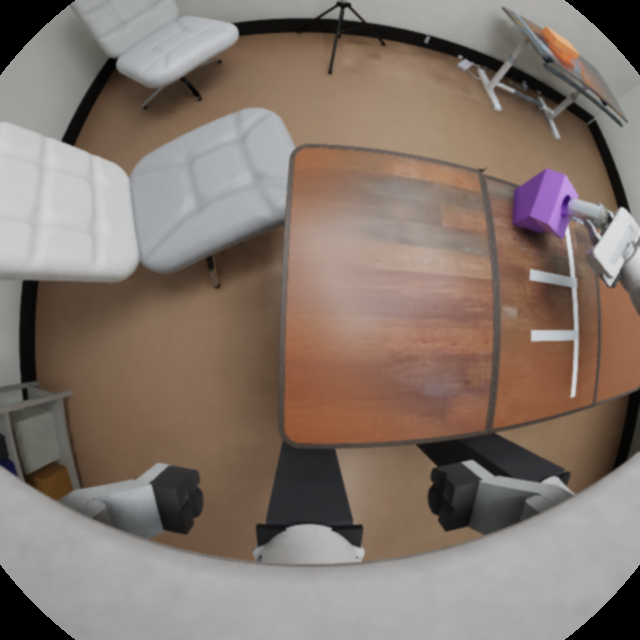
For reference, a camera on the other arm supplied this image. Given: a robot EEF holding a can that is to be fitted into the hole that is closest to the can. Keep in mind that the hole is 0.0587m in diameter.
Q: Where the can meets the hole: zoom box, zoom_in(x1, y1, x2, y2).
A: zoom_in(540, 160, 640, 260)
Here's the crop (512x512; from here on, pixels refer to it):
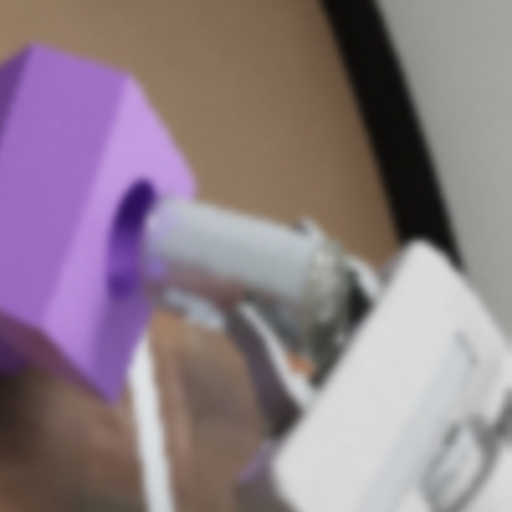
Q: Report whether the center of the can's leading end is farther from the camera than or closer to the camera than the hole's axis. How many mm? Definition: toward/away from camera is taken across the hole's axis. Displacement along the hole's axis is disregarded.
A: Can't tell exactly from this view: probably between 17.0 mm closer and 10.0 mm farther. A closer look or another angle would help.
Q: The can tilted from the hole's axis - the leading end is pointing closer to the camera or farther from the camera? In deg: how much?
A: 6° farther
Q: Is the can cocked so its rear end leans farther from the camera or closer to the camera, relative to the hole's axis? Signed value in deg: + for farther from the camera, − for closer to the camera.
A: -6
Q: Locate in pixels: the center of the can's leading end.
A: (162, 252)
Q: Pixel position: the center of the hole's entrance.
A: (132, 240)
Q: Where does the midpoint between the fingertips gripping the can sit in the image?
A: (262, 266)
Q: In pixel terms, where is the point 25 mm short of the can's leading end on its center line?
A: (208, 265)
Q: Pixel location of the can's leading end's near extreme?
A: (138, 242)
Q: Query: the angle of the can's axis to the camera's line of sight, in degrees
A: 64
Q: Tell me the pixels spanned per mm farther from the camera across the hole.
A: 0.8
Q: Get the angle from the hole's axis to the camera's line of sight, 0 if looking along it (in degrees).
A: 68
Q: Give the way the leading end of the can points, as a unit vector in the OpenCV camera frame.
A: [-0.24, -0.46, 0.86]
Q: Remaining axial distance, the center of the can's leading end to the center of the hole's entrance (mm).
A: Unclear from this far: roughly 0 to 64 mm. A closer look would settle it.
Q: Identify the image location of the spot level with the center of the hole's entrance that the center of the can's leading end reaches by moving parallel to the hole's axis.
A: (132, 238)
